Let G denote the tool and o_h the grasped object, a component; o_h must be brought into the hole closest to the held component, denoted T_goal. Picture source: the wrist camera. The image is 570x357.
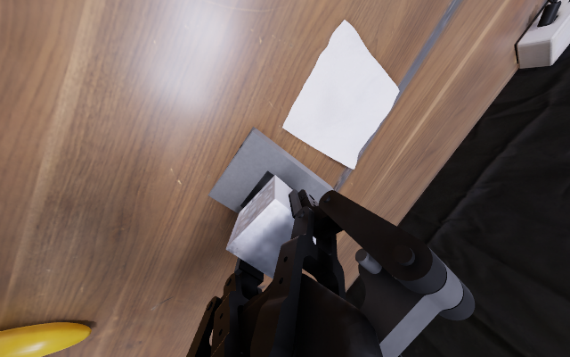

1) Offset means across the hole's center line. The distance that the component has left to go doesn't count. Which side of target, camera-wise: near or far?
Near.
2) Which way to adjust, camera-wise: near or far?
Far.
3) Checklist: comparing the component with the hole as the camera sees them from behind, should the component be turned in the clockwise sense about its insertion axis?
No
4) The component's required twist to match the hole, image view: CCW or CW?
CCW
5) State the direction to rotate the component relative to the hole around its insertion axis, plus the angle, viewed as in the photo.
counterclockwise, 5°
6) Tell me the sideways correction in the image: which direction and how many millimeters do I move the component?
Left, 5.1 mm
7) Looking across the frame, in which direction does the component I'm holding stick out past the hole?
To the right.
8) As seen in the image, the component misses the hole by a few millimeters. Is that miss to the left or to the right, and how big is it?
To the right, 5.1 mm
